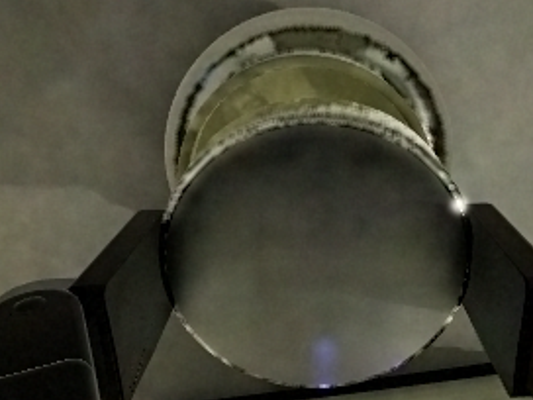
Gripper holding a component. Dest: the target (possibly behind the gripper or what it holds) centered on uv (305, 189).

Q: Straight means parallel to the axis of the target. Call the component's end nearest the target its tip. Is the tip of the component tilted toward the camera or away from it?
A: toward
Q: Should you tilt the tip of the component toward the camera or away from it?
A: away
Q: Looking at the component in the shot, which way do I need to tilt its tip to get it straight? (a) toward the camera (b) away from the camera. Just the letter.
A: b
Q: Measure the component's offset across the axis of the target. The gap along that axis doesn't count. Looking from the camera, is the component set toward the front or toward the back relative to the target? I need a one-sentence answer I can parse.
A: It is set toward the back.
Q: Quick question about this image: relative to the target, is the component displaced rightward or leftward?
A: It's displaced rightward.
